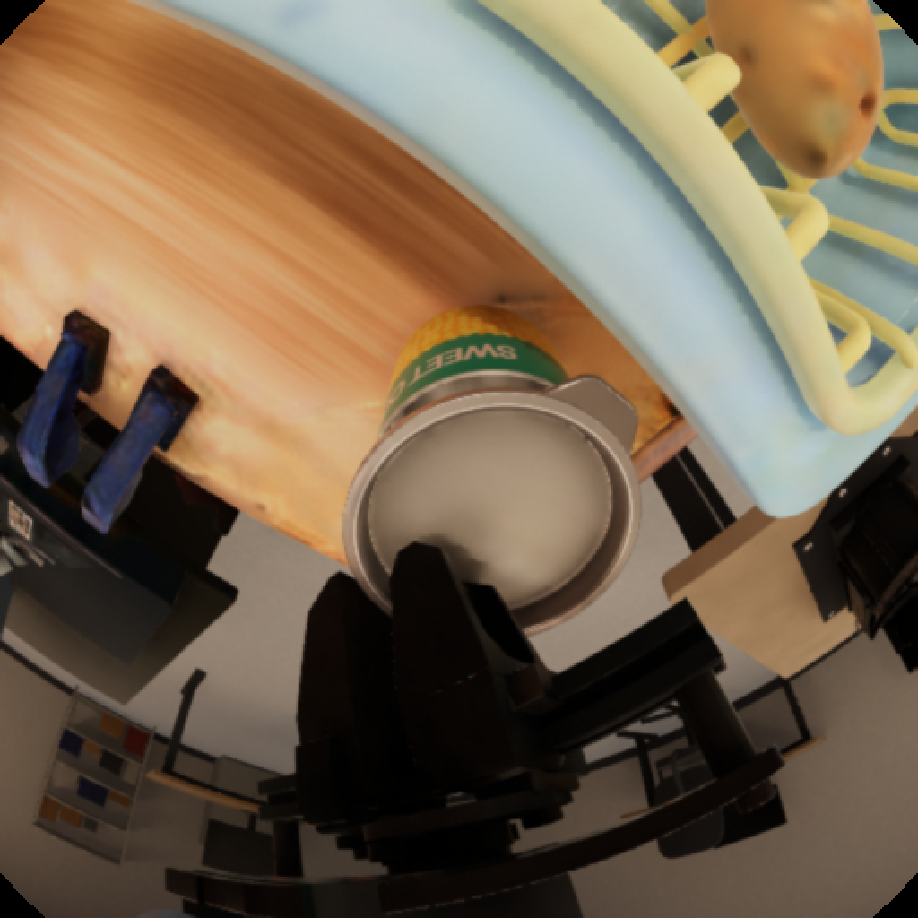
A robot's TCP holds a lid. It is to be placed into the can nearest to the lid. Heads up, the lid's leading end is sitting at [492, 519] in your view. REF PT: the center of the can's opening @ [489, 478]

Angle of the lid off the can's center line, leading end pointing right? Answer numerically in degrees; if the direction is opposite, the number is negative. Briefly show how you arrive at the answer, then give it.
Leading end at [492, 519]
10 mm back along its center line: [498, 546]
If it were straight, that would be at [496, 554]
The difference has a component of 3.2 px right
At about 5.03 px/mm, that's 3.2 / 5.03 = 0.6 mm
Its rear end leans asin(0.6 / 10) = 3° that way, so its leading end points left
So: -3
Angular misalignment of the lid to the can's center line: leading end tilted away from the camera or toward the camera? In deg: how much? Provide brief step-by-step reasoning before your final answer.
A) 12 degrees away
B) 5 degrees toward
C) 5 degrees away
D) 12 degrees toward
Leading end at [492, 519]
10 mm back along its center line: [498, 546]
If it were straight, that would be at [496, 554]
The difference has a component of 6.5 px toward the camera
At about 3.28 px/mm, that's 6.5 / 3.28 = 2.0 mm
Its rear end leans asin(2.0 / 10) = 12° that way, so its leading end points away from the camera
So: A
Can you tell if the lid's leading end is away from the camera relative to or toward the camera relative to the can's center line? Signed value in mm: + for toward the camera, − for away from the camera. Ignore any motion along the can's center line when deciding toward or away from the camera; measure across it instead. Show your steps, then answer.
Leading end at [492, 519], can at [489, 478]
Gap along the axis ≈ 18.5 mm
Pushed straight in, it lands at [486, 467]
Its miss has a component of 10.9 px toward the camera
Scale that way ≈ 3.09 px/mm
Offset = 10.9 / 3.09 = 3.5 mm
So: 3.5
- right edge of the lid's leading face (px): [611, 499]
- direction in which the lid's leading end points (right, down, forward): [-0.06, -0.42, 0.91]
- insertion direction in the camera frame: [-0.02, -0.59, 0.81]
